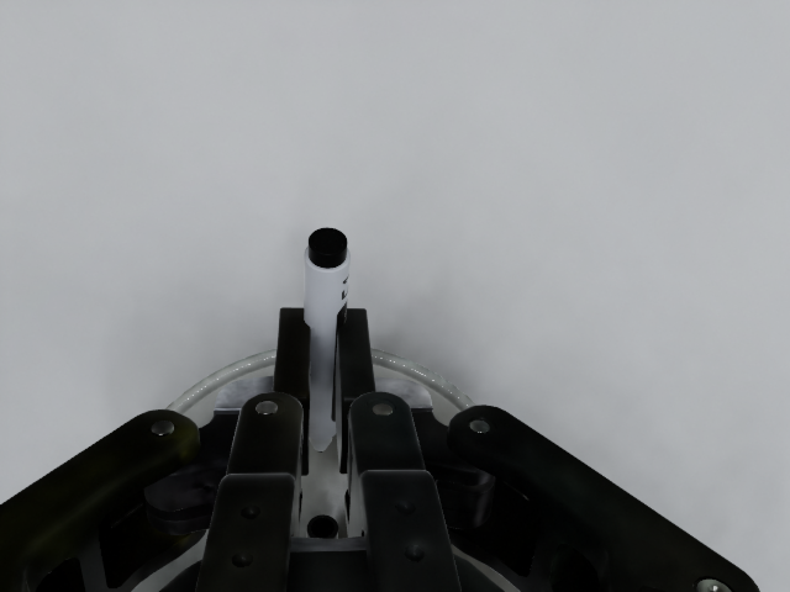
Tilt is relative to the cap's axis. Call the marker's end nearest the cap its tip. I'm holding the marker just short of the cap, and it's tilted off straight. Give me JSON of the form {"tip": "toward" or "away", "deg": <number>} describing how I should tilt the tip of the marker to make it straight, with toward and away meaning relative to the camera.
{"tip": "toward", "deg": 12}
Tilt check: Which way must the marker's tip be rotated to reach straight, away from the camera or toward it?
The tip must be rotated 12° toward the camera.
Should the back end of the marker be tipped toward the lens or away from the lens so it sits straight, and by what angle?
Away from the lens, 12°
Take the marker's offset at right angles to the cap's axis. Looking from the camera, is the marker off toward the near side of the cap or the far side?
Far side
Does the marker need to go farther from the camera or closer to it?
Closer to the camera, by 5.0 mm.
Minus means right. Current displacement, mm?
1.6 mm
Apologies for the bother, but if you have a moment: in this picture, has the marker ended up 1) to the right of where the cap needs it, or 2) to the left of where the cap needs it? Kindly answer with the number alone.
2
